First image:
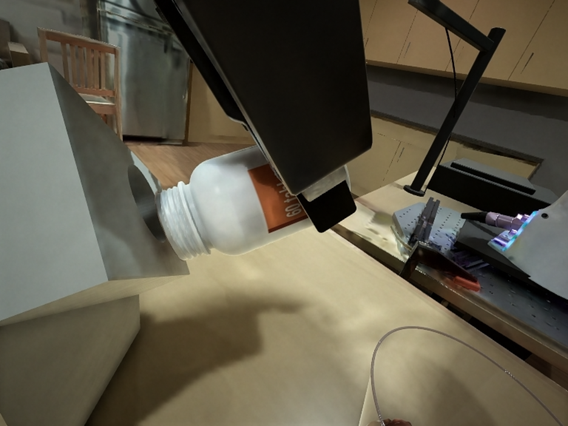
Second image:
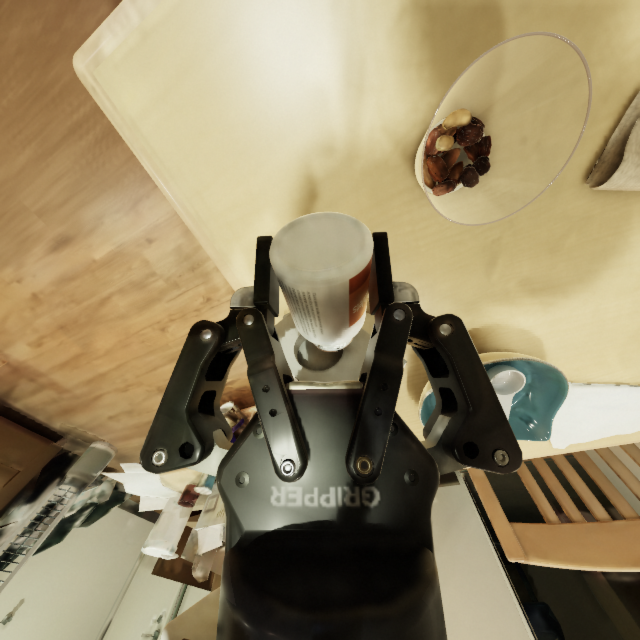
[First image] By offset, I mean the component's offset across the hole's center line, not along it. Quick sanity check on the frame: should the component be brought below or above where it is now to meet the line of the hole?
Above

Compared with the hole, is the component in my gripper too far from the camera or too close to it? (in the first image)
It's too close to the camera.

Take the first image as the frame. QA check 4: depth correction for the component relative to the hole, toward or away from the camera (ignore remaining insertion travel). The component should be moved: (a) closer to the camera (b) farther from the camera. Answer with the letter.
b

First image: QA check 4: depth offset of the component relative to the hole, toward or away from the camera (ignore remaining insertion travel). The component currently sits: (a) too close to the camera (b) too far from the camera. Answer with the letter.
a
